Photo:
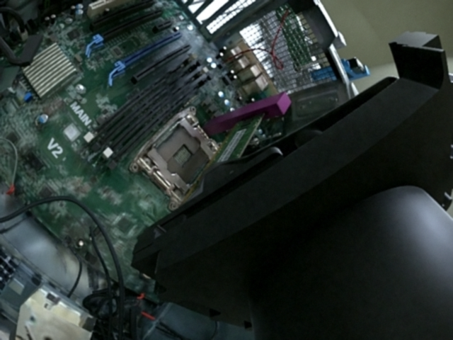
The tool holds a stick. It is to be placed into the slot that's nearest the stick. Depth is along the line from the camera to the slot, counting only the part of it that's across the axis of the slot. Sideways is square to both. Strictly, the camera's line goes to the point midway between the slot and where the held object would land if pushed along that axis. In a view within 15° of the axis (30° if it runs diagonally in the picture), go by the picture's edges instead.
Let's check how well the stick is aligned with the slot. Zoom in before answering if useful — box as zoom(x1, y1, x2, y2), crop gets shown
zoom(200, 90, 300, 190)
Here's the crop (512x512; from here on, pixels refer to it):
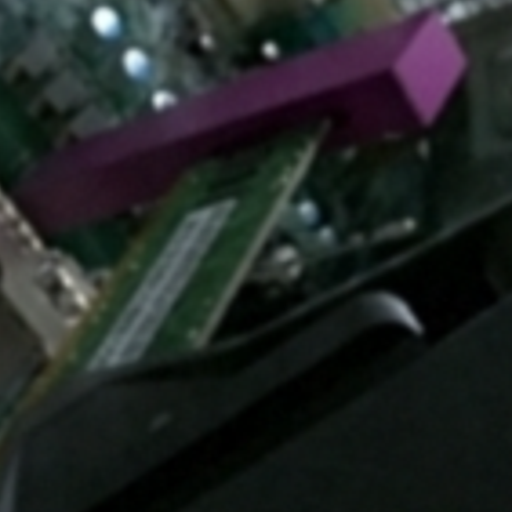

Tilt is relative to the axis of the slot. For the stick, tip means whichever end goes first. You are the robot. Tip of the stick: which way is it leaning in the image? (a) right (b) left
b

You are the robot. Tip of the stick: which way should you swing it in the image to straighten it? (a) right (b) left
a

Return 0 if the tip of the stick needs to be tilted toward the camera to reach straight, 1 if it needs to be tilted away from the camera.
0

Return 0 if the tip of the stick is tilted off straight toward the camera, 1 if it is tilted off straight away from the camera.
1
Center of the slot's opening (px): (274, 137)
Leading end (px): (254, 147)
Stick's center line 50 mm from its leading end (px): (127, 345)
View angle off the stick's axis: 40°
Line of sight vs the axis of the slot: 45°
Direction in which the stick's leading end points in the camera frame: [0.43, -0.71, 0.56]
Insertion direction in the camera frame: [0.51, -0.71, 0.48]
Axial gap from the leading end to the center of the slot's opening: 4.8 mm
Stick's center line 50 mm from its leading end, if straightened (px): (96, 349)
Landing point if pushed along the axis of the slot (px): (266, 132)
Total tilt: 7°
